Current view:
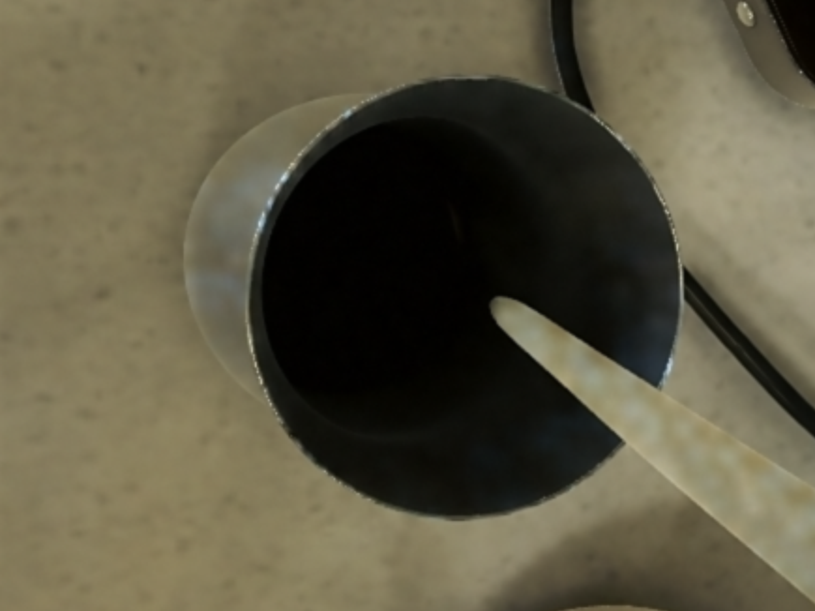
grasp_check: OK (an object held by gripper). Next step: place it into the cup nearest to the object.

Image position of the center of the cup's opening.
(479, 299)
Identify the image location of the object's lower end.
(496, 304)
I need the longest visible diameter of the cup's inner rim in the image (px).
440 px
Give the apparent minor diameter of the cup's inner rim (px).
424 px
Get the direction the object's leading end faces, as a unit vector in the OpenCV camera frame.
[-0.30, -0.08, 0.95]
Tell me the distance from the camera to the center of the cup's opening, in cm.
25.3 cm
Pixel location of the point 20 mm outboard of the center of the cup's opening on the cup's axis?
(510, 309)
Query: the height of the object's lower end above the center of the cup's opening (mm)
12 mm
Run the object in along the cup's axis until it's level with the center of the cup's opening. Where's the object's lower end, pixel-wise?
(478, 298)
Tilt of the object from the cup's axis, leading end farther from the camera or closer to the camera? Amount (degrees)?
Farther, 6.3°
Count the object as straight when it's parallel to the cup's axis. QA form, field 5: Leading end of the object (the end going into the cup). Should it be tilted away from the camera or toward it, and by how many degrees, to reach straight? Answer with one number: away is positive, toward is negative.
-6.3°
